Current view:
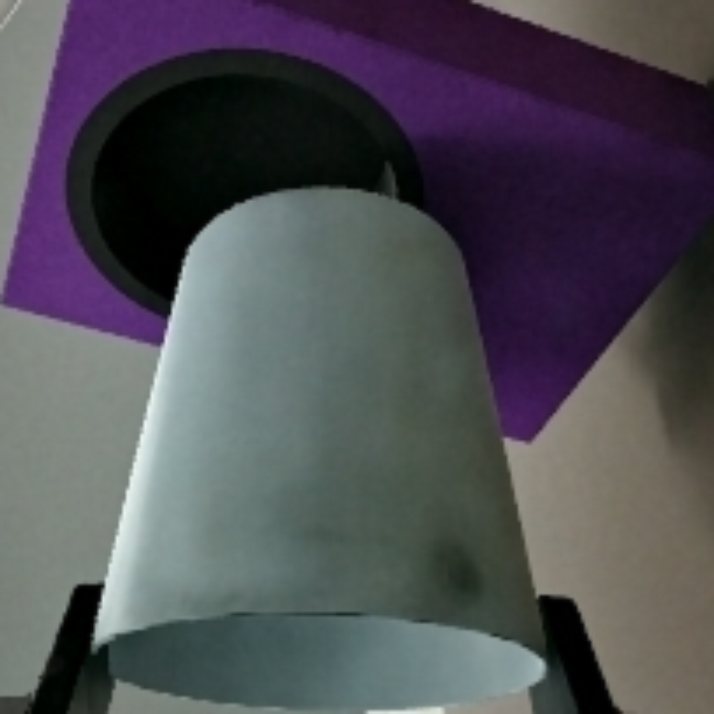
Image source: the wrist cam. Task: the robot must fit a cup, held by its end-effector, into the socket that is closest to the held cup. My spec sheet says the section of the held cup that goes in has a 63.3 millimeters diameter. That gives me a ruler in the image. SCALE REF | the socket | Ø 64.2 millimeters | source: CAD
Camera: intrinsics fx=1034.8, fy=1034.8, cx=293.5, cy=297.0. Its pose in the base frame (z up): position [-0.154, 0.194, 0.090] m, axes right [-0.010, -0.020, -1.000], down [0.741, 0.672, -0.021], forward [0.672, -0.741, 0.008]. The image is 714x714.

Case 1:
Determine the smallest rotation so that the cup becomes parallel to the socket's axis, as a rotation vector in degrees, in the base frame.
[-1, 0, 17]

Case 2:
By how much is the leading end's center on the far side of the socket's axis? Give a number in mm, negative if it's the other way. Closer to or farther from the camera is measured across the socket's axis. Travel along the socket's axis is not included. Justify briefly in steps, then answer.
Leading end at [325, 259], socket at [244, 209]
Gap along the axis ≈ 8.1 mm
Pushed straight in, it lands at [324, 235]
Its miss has a component of 22.5 px to the far side
Scale that way ≈ 3.7 px/mm
Offset = 22.5 / 3.7 = 6.1 mm
Answer: +6.1

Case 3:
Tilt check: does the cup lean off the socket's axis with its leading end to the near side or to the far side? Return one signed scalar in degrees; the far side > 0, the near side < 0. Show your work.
If it were straight, the cup would be seen about 40° from end-on
It's seen about 57° from end-on
Its rear end leans 57 - 40 = 17° to the far side, so its leading end points to the near side
Answer: -17

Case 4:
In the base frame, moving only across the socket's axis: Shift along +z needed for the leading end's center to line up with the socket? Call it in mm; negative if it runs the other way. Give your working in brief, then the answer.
Move right ≈ -17.3 mm, along [0.03, 0.00, -1.00]
Move to the far side ≈ -6.1 mm, along [1.00, 0.00, 0.03]
z: -17.3 × -1.0 + -6.1 × 0.03 = 17.1 mm
Answer: +17.1

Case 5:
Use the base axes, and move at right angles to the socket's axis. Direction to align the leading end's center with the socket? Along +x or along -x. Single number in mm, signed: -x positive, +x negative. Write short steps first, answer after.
Move right ≈ -17.3 mm, along [0.03, 0.00, -1.00]
Move to the far side ≈ -6.1 mm, along [1.00, 0.00, 0.03]
x: -17.3 × 0.03 + -6.1 × 1.0 = -6.6 mm
Answer: +6.6

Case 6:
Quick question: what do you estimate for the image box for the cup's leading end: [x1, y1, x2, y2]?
[198, 181, 452, 322]

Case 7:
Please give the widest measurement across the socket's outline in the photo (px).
306 px

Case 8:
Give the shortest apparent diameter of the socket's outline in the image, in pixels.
243 px

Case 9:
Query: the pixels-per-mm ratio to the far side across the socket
3.8

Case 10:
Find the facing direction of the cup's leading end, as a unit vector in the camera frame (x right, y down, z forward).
[0.03, -0.85, 0.52]

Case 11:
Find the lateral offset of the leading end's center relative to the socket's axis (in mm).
18.3 mm
